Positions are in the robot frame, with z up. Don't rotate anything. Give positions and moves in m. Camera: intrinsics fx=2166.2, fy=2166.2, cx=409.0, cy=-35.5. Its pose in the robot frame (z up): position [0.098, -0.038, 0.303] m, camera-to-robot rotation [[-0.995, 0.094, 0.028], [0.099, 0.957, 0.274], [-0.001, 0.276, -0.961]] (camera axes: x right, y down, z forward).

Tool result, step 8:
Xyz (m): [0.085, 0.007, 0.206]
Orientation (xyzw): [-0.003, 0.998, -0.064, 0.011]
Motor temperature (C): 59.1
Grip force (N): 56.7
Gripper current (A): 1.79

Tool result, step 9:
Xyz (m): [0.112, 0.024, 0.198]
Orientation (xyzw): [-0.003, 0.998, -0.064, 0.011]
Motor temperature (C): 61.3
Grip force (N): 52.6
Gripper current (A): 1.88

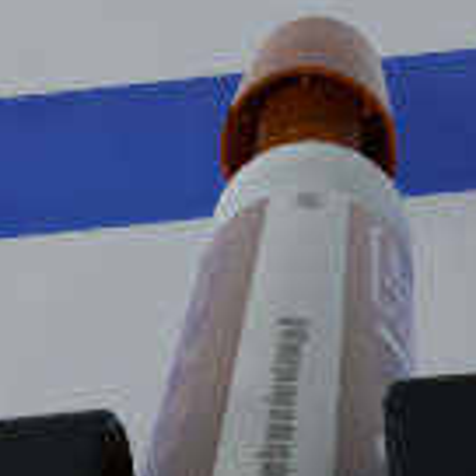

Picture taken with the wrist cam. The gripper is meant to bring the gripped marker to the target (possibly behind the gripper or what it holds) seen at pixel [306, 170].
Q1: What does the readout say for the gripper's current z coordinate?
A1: 0.198

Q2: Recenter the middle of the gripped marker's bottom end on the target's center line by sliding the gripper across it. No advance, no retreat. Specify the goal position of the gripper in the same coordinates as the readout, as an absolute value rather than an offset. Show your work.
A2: Now at [0.112, 0.024, 0.198]
Move by [0.002, 0.003, 0.000]
x: 0.112 + 0.002 = 0.114
y: 0.024 + 0.003 = 0.027
z: 0.198 + 0.000 = 0.198
=> [0.114, 0.027, 0.198]

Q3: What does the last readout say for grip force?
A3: 52.6 N

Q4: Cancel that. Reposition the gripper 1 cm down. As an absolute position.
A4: [0.112, 0.024, 0.188]
